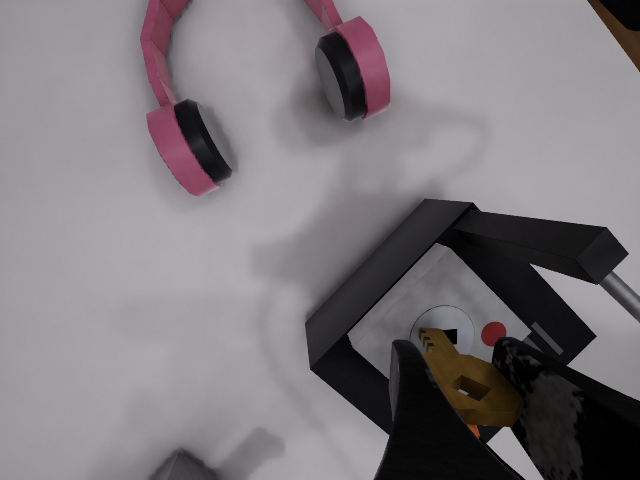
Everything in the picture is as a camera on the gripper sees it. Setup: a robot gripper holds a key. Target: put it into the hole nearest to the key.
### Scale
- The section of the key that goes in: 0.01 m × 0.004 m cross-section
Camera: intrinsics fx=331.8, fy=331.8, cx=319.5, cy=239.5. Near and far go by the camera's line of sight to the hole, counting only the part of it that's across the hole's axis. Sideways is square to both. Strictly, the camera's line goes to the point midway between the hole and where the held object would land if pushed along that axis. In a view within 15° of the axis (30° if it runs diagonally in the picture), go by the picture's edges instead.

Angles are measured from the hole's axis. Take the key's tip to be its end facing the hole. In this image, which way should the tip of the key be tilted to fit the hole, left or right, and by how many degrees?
Left, 6 degrees
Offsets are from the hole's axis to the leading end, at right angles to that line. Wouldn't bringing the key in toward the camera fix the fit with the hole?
No
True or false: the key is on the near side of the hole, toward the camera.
True
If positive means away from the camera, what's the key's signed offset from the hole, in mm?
-8.8 mm
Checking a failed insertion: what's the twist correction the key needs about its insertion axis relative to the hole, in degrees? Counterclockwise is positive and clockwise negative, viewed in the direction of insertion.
5°
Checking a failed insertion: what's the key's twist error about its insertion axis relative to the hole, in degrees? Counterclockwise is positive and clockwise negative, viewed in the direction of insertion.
-5°
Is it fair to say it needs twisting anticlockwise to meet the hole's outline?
Yes
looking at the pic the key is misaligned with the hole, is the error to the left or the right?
to the left
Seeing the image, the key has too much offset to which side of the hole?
The left
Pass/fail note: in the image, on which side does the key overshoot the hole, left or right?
Left
